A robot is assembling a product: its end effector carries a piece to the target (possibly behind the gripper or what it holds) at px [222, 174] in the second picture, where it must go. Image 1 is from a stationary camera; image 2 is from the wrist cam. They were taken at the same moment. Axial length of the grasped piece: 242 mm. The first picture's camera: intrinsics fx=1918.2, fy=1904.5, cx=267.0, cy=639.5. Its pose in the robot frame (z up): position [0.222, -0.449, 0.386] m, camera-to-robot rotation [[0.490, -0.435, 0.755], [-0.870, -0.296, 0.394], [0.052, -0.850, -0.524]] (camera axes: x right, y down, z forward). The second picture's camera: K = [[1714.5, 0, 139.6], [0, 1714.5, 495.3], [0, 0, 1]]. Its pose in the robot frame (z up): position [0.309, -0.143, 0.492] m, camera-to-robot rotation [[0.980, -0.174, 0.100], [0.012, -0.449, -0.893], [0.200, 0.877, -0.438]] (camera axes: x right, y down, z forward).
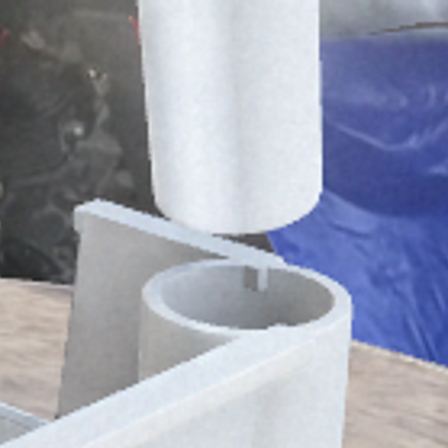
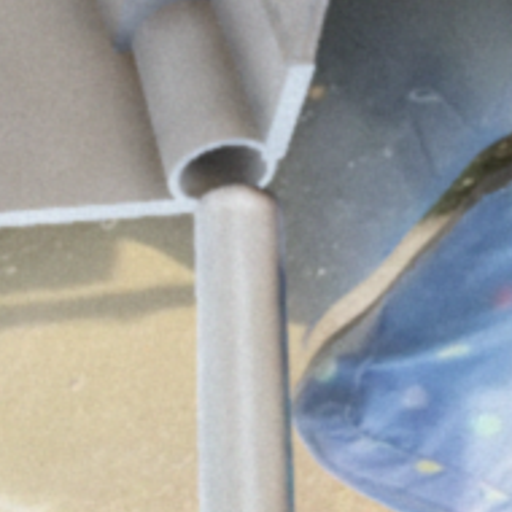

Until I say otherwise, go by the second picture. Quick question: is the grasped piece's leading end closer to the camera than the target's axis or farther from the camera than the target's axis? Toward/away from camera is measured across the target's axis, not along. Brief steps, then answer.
The second picture: leading end at [239, 209], target at [222, 174]
The first picture: leading end at [237, 193], target at [247, 295]
Let g be the gap along the axis, d the offset away from the second picture's camera, and s the offset to the right in the second picture
s ≈ 1.0 mm
In the second picture it looks 6.1 mm out along the axis: 0.81 g + 0.58 d = 6.1
In the first picture it looks -1.2 mm across the axis (right is positive): 0.96 d + 0.28 s = -1.2
Solving: g = 8.6 mm, d = -1.5 mm
So: Closer
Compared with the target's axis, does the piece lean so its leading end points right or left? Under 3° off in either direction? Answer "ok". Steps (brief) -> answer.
Leading end at [239, 209]
50 mm back along its center line: [246, 485]
If it were straight, that would be at [314, 477]
The difference has a component of 67.4 px left
At about 6.7 px/mm, that's 67.4 / 6.7 = 10.1 mm
Its rear end leans asin(10.1 / 50) = 12° that way, so its leading end points right
So: Right
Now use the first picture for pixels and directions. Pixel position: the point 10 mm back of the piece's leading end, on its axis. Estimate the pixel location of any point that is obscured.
[232, 84]
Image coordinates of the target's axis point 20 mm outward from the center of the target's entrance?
[258, 64]
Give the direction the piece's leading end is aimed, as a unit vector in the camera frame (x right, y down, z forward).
[0.03, 0.74, 0.67]
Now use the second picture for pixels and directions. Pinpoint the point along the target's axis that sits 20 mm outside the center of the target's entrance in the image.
[250, 273]
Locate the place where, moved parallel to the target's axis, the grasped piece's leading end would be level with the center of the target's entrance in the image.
[227, 167]
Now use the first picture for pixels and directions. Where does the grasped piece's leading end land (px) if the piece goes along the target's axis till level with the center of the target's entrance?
[233, 288]
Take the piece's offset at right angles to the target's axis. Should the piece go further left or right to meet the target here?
right
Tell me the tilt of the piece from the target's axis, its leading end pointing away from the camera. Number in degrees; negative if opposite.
11
